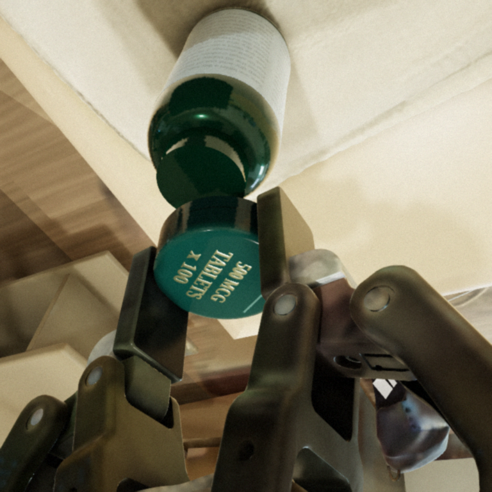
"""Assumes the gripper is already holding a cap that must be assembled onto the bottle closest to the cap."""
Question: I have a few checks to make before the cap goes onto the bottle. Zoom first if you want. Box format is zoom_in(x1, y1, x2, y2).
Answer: zoom_in(130, 90, 380, 340)
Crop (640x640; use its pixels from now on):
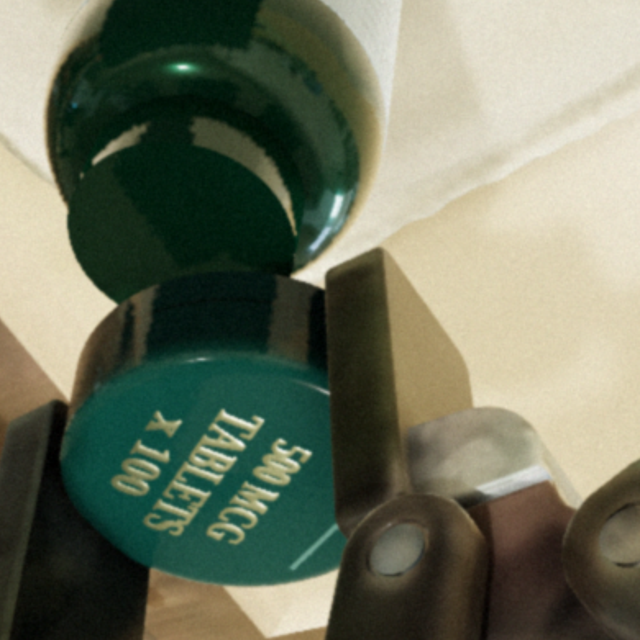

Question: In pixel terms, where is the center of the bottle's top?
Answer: (180, 241)

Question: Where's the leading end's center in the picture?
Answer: (243, 397)

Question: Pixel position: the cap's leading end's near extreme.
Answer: (281, 272)

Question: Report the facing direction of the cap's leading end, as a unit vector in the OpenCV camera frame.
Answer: [0.03, -0.71, 0.71]

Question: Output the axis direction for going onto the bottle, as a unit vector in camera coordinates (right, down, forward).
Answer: [0.11, -0.69, 0.71]

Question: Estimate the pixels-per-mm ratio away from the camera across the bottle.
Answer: 6.0

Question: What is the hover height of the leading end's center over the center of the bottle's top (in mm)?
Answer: 24.2 mm

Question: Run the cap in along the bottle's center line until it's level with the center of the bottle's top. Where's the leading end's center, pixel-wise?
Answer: (269, 273)

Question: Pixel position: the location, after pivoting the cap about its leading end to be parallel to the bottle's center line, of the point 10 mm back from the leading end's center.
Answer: (230, 458)

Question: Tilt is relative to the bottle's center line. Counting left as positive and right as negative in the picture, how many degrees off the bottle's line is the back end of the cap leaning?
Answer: -5.1°

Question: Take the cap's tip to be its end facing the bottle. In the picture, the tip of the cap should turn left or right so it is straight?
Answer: right

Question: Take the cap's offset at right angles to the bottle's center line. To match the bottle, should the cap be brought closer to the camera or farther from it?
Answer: Closer

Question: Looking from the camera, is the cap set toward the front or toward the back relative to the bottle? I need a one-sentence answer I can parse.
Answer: It is set toward the back.

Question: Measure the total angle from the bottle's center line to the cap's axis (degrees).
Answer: 5.2°
